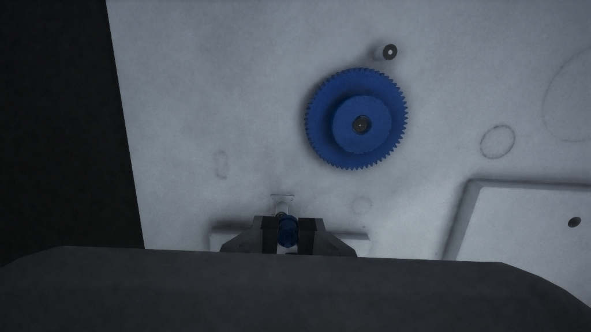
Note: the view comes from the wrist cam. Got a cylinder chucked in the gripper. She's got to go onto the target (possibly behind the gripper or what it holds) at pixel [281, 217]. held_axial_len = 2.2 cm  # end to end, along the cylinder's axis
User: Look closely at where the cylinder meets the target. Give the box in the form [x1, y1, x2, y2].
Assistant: [250, 160, 350, 260]
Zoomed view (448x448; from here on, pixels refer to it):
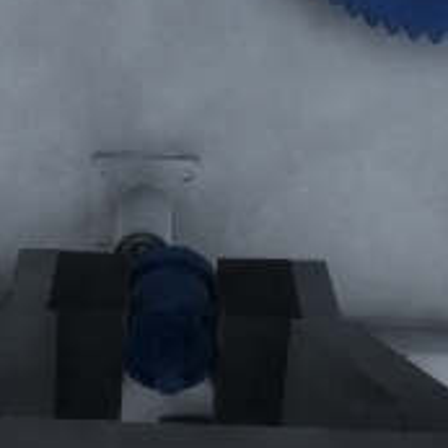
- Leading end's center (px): [168, 288]
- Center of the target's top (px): [142, 258]
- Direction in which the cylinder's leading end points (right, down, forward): [-0.03, -0.31, 0.95]
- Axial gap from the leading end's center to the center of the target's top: 4.8 mm
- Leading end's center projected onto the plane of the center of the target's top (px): [168, 270]
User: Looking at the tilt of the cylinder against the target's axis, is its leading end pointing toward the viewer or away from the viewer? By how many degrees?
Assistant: Away, 1°
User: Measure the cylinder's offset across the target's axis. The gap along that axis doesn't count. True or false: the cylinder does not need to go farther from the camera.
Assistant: True
